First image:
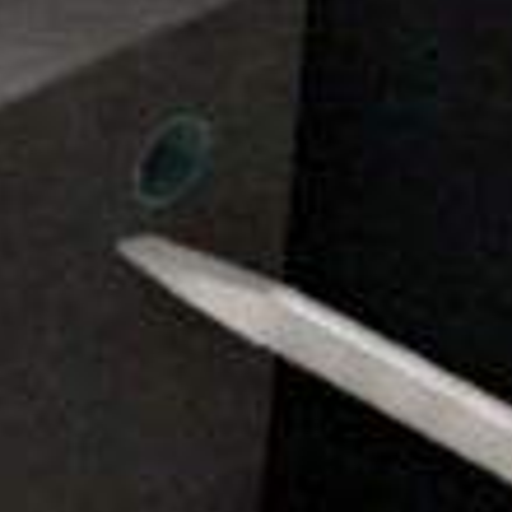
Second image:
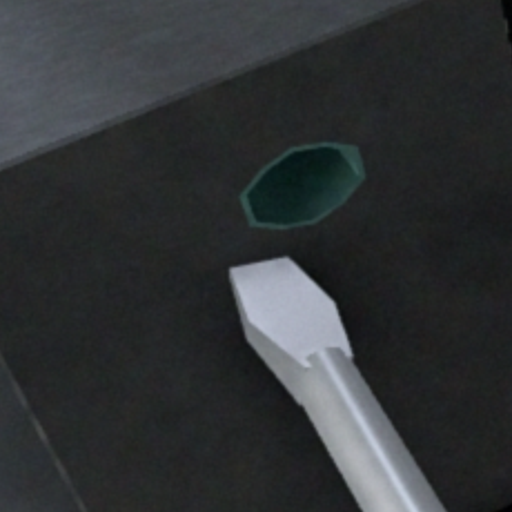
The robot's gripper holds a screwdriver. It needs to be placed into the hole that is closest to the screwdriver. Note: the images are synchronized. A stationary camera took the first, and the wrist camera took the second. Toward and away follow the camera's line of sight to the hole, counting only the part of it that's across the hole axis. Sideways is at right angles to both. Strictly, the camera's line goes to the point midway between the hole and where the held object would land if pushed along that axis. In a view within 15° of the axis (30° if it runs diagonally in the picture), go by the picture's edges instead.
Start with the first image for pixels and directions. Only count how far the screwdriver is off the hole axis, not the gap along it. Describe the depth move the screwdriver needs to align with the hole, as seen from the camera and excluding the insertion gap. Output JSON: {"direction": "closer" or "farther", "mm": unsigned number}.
{"direction": "farther", "mm": 2.4}

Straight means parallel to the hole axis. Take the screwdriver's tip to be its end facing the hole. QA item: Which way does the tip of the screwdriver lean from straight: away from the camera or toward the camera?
The tip leans 7° toward the camera.

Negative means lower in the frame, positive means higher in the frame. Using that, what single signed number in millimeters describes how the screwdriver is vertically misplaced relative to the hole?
-7.6 mm

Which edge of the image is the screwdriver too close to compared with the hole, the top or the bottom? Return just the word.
bottom

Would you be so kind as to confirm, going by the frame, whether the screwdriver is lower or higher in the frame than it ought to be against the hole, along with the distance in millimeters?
Lower, 7.6 mm

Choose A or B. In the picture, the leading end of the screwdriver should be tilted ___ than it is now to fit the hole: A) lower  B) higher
A

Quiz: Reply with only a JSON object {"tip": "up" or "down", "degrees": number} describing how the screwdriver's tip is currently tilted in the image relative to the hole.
{"tip": "up", "degrees": 7}
